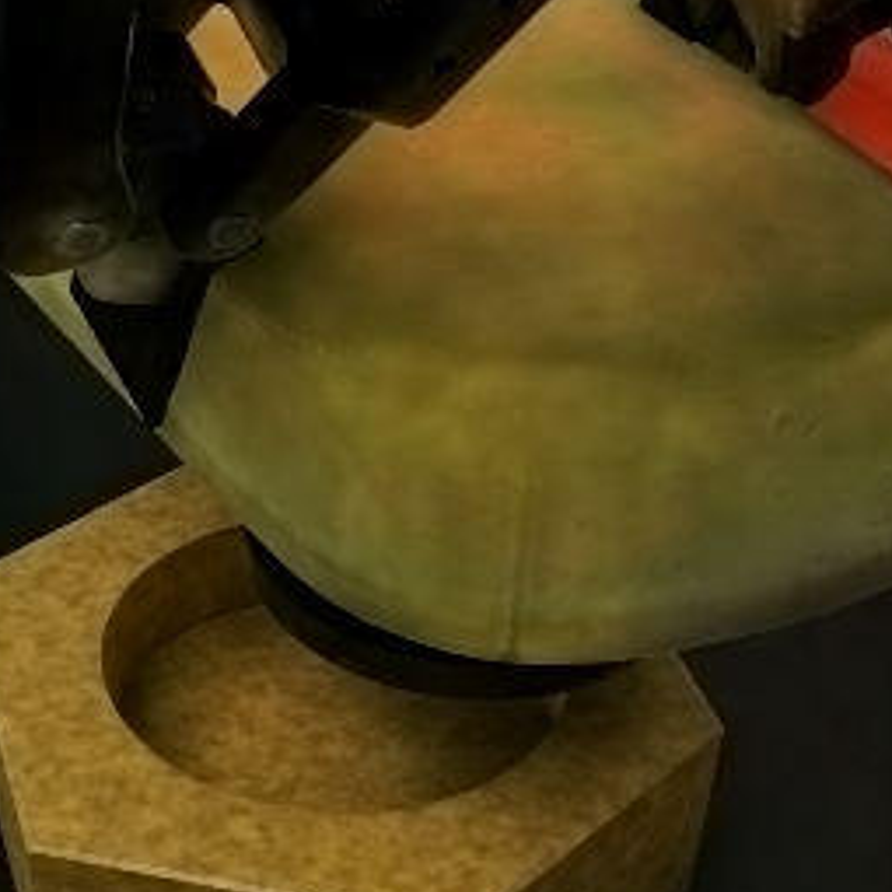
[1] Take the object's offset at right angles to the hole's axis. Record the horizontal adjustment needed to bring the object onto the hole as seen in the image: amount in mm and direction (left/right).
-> 19.2 mm left
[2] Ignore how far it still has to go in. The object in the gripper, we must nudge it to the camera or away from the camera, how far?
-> To the camera, 10.5 mm.
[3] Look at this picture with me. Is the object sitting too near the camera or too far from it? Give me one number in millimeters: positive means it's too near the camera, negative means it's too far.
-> -10.5 mm
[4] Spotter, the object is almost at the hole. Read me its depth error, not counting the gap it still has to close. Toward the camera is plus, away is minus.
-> -10.5 mm
